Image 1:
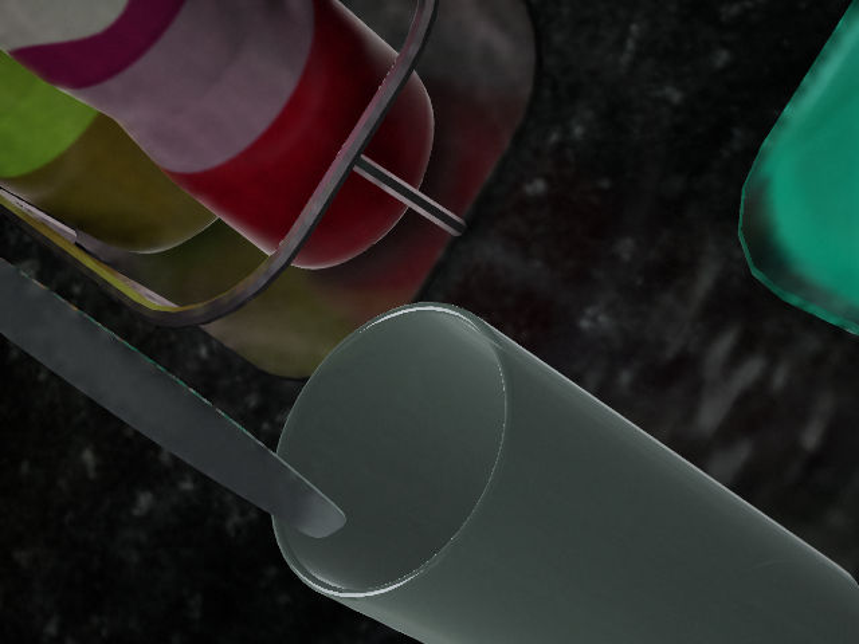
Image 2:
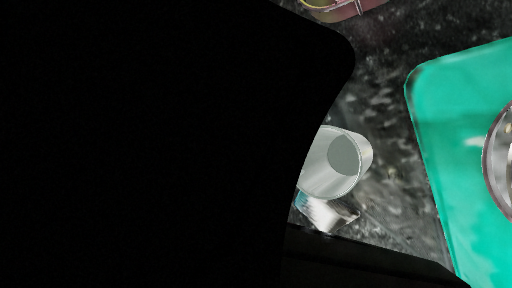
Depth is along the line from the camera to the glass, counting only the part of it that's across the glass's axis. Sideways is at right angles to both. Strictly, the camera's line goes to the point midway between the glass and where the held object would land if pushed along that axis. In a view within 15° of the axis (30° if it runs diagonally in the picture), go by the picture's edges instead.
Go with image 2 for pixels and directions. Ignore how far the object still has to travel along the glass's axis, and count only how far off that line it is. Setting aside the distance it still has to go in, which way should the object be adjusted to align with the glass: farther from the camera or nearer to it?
Nearer
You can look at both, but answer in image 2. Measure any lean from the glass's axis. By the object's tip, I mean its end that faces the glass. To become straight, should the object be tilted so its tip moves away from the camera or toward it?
It should be tilted so its tip moves toward the camera.
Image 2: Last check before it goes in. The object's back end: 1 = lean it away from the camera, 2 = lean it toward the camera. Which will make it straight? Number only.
1
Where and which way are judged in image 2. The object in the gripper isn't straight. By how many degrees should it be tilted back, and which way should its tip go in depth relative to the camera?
5°, tip toward the camera
